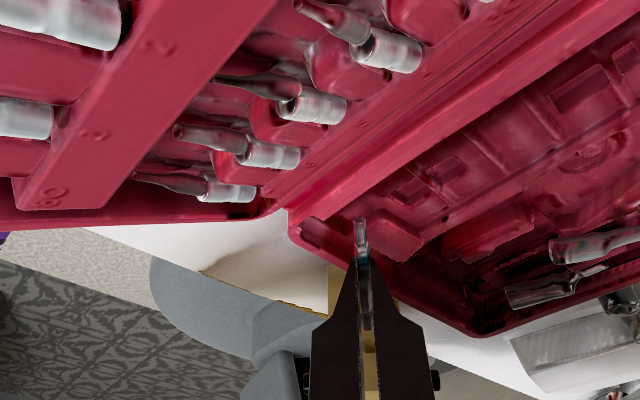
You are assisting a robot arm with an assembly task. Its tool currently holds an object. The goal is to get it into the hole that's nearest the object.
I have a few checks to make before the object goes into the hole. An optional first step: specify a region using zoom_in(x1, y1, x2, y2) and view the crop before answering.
zoom_in(310, 260, 420, 370)
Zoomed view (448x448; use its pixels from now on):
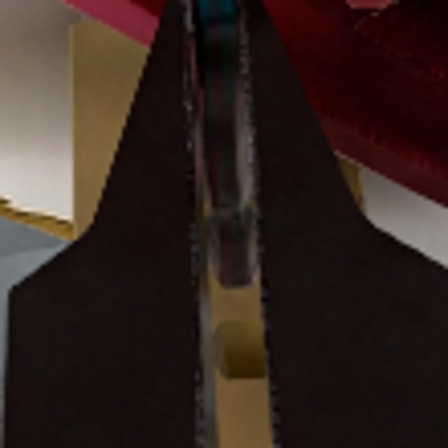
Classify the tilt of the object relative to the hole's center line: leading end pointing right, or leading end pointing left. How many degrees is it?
Left, 1°
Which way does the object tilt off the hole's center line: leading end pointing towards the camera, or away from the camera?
Towards
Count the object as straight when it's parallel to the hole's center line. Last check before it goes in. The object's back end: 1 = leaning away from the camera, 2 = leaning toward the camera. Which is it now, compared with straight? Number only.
1
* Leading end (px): (235, 271)
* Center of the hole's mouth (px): (242, 349)
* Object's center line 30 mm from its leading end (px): (220, 28)
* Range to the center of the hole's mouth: 19.3 cm
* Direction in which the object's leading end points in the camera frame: [0.10, 0.82, 0.57]
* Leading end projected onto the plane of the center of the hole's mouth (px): (243, 354)
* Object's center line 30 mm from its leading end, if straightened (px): (218, 101)
